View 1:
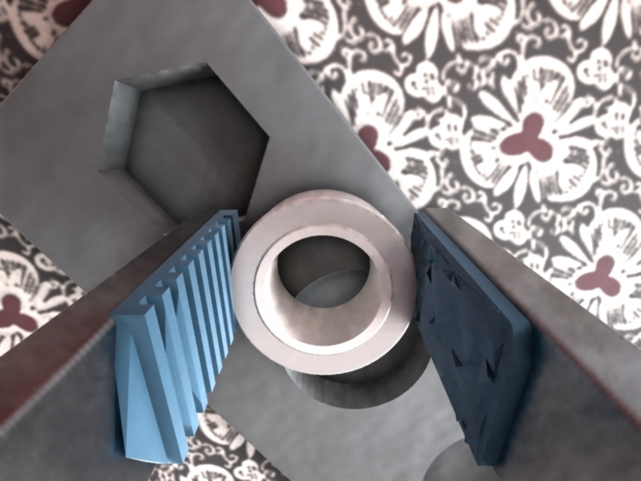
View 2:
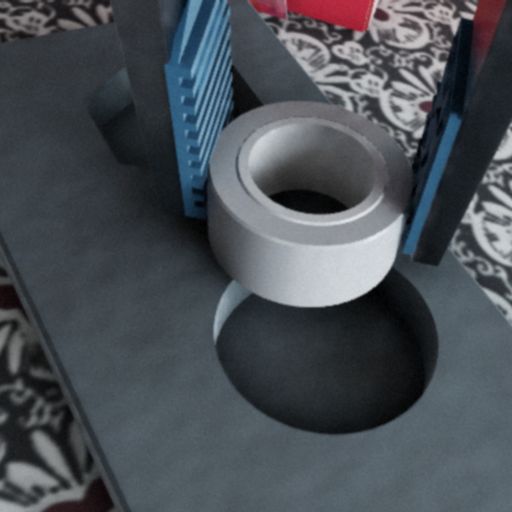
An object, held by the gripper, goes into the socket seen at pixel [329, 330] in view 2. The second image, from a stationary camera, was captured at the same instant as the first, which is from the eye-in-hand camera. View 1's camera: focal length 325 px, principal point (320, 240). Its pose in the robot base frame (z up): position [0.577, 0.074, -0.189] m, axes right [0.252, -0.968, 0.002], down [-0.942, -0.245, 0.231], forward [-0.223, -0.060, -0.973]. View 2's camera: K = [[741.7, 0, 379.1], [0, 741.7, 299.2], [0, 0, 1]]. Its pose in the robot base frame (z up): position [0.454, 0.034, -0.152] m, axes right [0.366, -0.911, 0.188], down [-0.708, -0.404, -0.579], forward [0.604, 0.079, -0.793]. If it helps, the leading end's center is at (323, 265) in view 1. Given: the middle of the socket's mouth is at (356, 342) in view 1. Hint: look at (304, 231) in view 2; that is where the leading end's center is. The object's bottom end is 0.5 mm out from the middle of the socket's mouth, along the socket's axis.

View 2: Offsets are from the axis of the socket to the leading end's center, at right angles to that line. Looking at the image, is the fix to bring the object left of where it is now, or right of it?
The fix is to bring it right.

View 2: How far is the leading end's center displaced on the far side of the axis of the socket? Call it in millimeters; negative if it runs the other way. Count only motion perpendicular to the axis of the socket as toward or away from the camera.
23.2

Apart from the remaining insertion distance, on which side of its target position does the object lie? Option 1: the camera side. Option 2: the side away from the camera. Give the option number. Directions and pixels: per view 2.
2
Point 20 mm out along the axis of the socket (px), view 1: (366, 391)
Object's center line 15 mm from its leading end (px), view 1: (323, 286)
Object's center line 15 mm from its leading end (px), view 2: (311, 180)
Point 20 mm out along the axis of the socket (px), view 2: (344, 267)
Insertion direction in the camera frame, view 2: [-0.19, 0.58, 0.79]
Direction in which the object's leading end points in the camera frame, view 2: [-0.17, 0.58, 0.79]
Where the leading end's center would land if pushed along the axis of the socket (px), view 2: (304, 233)
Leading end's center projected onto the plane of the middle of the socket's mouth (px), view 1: (323, 264)
